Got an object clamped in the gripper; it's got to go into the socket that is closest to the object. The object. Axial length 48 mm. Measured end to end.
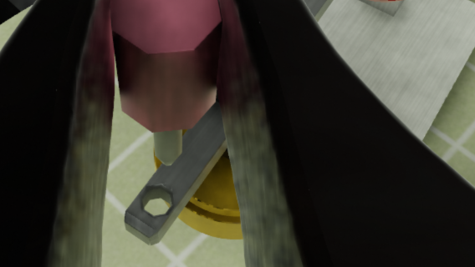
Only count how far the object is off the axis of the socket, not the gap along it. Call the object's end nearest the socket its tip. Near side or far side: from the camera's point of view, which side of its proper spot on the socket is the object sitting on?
Near side
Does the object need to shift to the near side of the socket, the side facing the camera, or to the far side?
far
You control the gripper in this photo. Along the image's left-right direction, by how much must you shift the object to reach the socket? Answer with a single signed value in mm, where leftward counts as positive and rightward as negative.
+2.6 mm
